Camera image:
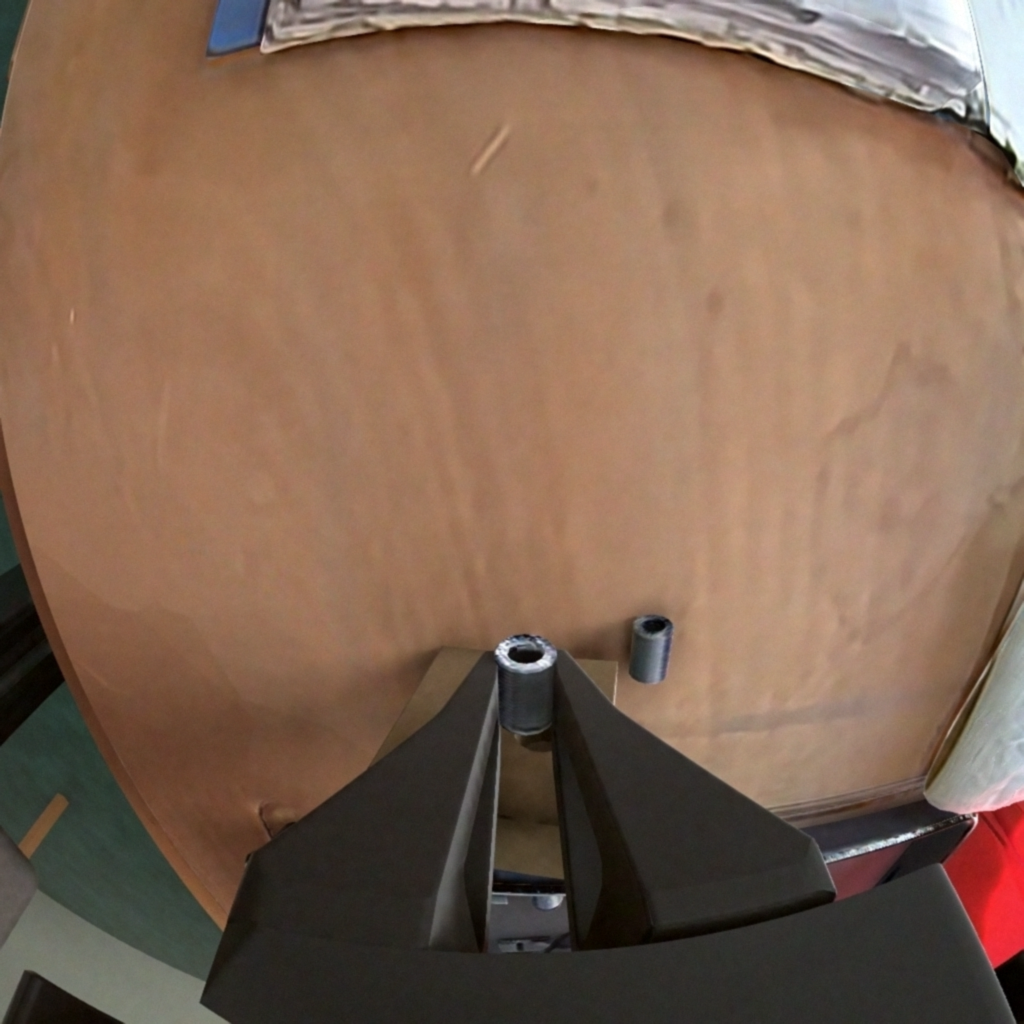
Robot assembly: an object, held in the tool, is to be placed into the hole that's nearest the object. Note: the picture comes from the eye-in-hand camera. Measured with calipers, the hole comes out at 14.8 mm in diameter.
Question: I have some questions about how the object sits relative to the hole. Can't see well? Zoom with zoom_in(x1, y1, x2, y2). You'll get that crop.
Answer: zoom_in(420, 550, 720, 850)
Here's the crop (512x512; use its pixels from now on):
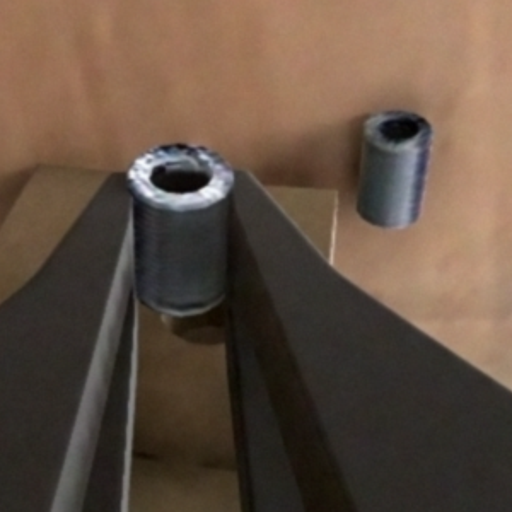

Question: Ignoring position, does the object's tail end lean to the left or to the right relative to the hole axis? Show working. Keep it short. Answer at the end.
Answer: Leading end at [180, 283]
10 mm back along its center line: [180, 227]
If it were straight, that would be at [177, 224]
The difference has a component of 2.8 px to the right
At about 8.16 px/mm, that's 2.8 / 8.16 = 0.3 mm
Its tail end leans asin(0.3 / 10) = 2° that way, so its leading end points to the left
Answer: Right

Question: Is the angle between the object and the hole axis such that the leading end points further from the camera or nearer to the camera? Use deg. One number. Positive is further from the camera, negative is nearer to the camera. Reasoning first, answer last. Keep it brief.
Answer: Leading end at [180, 283]
10 mm back along its center line: [180, 227]
If it were straight, that would be at [177, 224]
The difference has a component of 2.4 px nearer to the camera
At about 5.06 px/mm, that's 2.4 / 5.06 = 0.5 mm
Its tail end leans asin(0.5 / 10) = 3° that way, so its leading end points further from the camera
Answer: +3

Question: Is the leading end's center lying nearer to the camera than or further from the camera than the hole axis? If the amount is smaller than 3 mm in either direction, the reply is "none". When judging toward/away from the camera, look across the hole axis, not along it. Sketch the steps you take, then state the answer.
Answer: Leading end at [180, 283], hole at [209, 310]
Gap along the axis ≈ 16.1 mm
Pushed straight in, it lands at [184, 364]
Its miss has a component of 53.5 px nearer to the camera
Scale that way ≈ 4.84 px/mm
Offset = 53.5 / 4.84 = 11.1 mm
Answer: Nearer

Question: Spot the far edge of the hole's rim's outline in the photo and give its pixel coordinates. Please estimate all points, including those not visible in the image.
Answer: [208, 277]

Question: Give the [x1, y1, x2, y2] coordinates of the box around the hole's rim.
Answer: [161, 277, 258, 345]

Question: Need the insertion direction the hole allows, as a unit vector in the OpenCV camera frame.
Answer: [0.05, 0.94, 0.35]

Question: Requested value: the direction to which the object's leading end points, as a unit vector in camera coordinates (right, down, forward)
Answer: [0.02, 0.92, 0.39]

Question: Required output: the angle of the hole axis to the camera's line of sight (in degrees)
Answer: 45

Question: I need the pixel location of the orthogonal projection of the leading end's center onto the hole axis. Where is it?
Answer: [208, 229]

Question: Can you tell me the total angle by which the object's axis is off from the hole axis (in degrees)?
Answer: 3

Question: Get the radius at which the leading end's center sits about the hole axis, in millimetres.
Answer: 11.8
